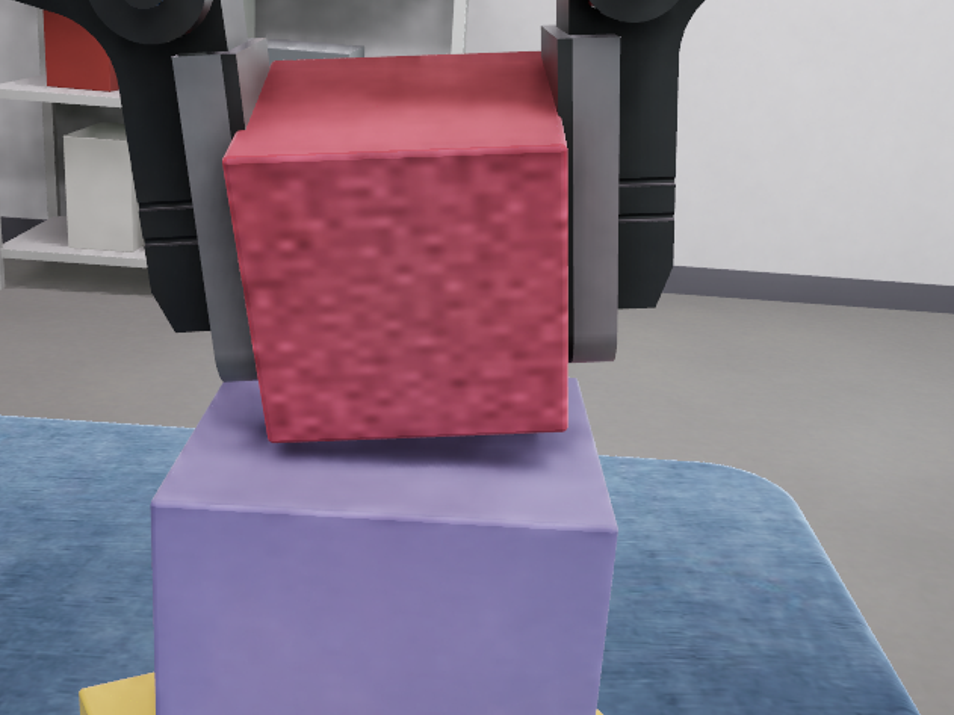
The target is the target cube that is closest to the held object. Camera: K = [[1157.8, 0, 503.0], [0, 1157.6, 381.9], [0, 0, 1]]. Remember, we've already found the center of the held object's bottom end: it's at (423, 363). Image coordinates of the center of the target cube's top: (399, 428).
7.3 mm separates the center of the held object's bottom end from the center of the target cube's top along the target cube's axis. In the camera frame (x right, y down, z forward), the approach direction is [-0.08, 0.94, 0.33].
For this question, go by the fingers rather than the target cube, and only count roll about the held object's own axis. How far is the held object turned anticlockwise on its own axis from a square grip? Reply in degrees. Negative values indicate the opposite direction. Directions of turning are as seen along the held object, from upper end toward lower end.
-2
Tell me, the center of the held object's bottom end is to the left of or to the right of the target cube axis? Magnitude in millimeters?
2.6 mm right
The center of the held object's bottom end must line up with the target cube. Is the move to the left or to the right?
Left
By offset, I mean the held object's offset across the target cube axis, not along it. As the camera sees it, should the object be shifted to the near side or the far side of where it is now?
the near side
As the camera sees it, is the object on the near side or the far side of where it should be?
the far side
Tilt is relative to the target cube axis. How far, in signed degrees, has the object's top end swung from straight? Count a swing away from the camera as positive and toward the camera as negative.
-12°
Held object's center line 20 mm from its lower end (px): (412, 218)
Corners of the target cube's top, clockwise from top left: (236, 354), (579, 376), (621, 529), (146, 502)
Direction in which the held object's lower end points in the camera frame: [0.03, 0.85, 0.52]
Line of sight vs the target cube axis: 68°
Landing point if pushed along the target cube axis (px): (420, 416)
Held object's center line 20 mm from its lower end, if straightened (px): (432, 208)
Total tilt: 14°
